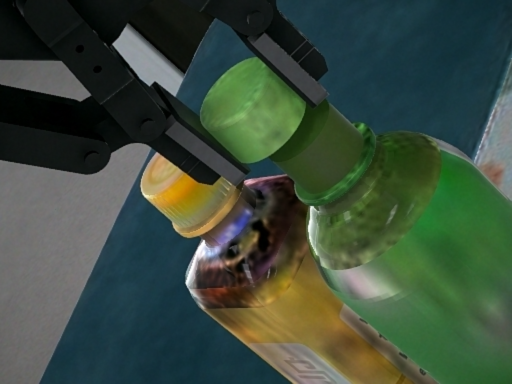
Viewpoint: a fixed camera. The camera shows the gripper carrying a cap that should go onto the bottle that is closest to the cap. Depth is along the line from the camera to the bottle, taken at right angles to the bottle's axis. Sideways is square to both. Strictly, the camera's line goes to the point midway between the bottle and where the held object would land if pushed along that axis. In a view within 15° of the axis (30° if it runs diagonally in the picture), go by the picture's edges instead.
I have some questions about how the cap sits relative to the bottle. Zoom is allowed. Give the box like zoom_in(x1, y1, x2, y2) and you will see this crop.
zoom_in(190, 80, 340, 230)
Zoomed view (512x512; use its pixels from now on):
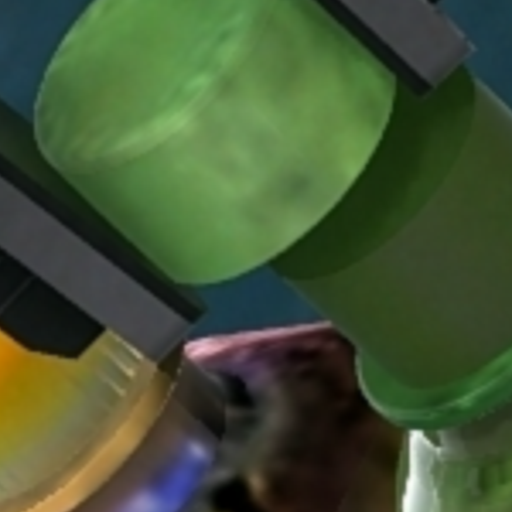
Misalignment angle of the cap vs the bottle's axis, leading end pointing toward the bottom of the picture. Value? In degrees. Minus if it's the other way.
2
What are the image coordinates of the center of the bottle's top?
x=367, y=167
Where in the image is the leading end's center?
x=272, y=159
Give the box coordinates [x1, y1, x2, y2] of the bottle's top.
[263, 56, 475, 281]
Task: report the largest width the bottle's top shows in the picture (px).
280
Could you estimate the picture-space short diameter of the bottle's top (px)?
132
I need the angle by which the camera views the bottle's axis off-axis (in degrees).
62
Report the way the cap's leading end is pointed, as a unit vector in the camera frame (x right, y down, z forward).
[0.63, 0.59, 0.50]
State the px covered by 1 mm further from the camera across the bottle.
5.1
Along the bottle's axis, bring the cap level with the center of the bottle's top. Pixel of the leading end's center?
x=329, y=212
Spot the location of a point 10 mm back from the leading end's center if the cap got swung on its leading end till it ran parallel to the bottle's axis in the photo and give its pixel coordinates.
x=200, y=94
